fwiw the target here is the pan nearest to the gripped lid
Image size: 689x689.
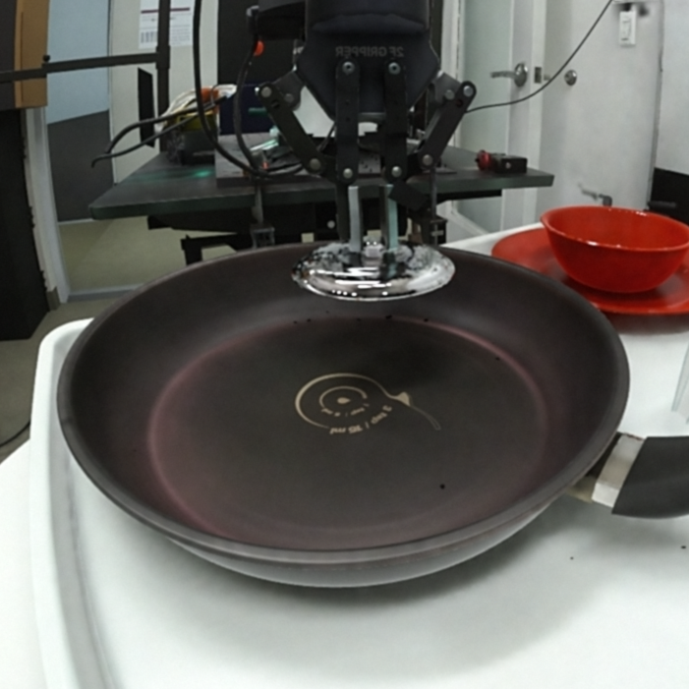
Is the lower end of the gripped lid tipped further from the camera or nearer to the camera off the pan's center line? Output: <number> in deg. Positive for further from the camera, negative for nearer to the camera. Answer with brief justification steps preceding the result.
Lower end at (373, 268)
10 mm back along its center line: (372, 252)
If it were straight, that would be at (372, 252)
The difference has a component of 0.1 px further from the camera
At about 0.55 px/mm, that's 0.1 / 0.55 = 0.2 mm
Its top leans asin(0.2 / 10) = 1° that way, so its lower end points nearer to the camera
=> -1
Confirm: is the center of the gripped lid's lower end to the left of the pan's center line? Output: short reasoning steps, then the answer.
Lower end at (373, 268), pan at (338, 323)
Gap along the axis ≈ 20.5 mm
Pushed straight in, it lands at (373, 300)
Its miss has a component of 36.7 px to the right
Scale that way ≈ 1.71 px/mm
Offset = 36.7 / 1.71 = 21.5 mm
=> no
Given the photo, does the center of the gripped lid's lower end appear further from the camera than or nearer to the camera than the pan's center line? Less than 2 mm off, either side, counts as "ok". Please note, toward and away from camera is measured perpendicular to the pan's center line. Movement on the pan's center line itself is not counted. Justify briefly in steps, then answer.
Lower end at (373, 268), pan at (338, 323)
Gap along the axis ≈ 20.5 mm
Pushed straight in, it lands at (373, 300)
Its miss has a component of 21.9 px further from the camera
Scale that way ≈ 0.75 px/mm
Offset = 21.9 / 0.75 = 29.2 mm
=> further
